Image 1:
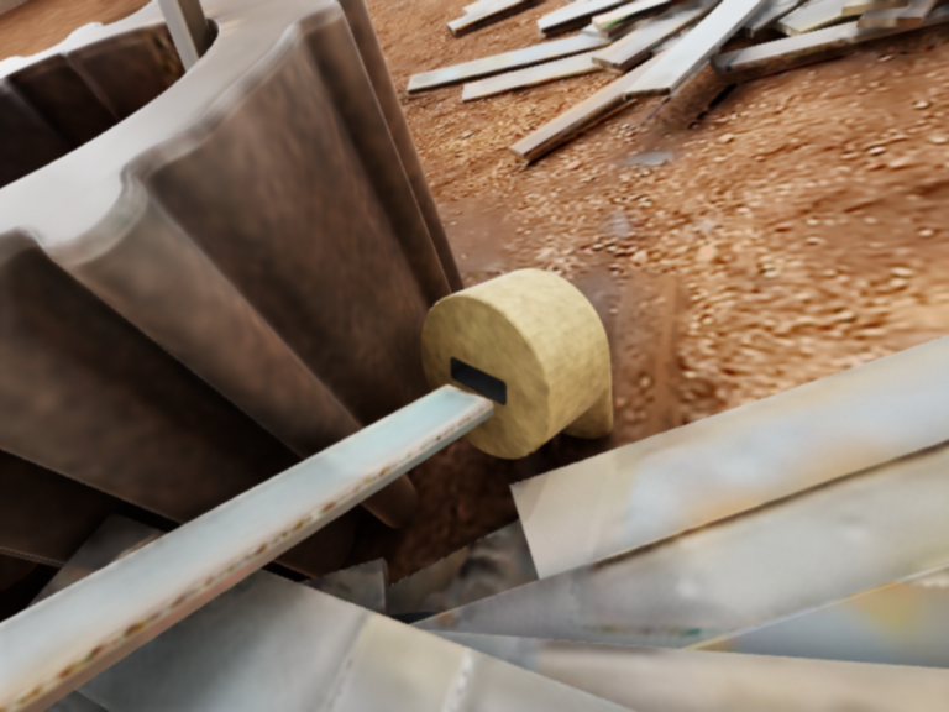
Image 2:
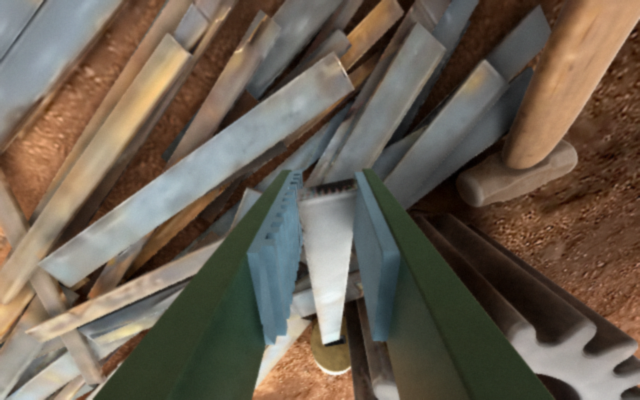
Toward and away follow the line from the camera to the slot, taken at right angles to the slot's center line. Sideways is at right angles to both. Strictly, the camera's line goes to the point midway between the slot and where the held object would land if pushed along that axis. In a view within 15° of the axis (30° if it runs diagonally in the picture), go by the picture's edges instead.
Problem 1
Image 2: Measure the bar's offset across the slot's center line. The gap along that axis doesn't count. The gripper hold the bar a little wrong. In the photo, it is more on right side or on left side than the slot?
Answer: Left side

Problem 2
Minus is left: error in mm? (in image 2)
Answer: -5 mm

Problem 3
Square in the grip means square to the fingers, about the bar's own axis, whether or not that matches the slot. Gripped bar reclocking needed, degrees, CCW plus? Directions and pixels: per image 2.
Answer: -15°

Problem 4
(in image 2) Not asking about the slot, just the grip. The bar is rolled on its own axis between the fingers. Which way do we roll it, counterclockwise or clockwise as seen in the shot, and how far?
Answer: Clockwise, 15°

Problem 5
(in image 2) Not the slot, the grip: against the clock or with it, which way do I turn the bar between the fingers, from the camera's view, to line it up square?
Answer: with

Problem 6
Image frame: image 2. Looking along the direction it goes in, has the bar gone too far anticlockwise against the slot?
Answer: Yes

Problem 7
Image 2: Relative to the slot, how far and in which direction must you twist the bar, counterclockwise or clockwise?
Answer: Twist it 7° clockwise.

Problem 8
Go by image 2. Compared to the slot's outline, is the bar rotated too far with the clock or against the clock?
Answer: against
